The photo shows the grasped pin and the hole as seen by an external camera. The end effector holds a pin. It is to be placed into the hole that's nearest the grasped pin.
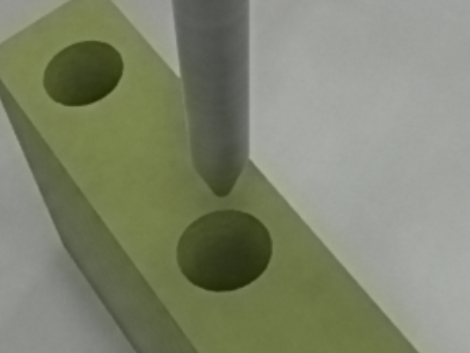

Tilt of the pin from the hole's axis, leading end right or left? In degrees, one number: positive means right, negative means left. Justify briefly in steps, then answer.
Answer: Leading end at [222, 189]
20 mm back along its center line: [214, 68]
If it were straight, that would be at [208, 52]
The difference has a component of 4.4 px right
At about 11.74 px/mm, that's 4.4 / 11.74 = 0.4 mm
Its upper end leans asin(0.4 / 20) = 1° that way, so its leading end points left
Final answer: -1

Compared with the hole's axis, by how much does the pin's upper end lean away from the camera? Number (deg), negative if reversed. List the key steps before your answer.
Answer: Leading end at [222, 189]
20 mm back along its center line: [214, 68]
If it were straight, that would be at [208, 52]
The difference has a component of 16.5 px closer to the camera
At about 8.91 px/mm, that's 16.5 / 8.91 = 1.9 mm
Its upper end leans asin(1.9 / 20) = 5° that way, so its leading end points farther from the camera
Final answer: -5

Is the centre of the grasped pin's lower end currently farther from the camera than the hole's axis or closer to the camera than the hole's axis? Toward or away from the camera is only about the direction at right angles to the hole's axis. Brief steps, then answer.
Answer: Leading end at [222, 189], hole at [223, 250]
Gap along the axis ≈ 1.6 mm
Pushed straight in, it lands at [222, 198]
Its miss has a component of 51.5 px farther from the camera
Scale that way ≈ 7.73 px/mm
Offset = 51.5 / 7.73 = 6.7 mm
Final answer: Farther
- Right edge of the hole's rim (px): [272, 243]
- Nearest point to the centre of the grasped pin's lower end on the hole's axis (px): [222, 242]
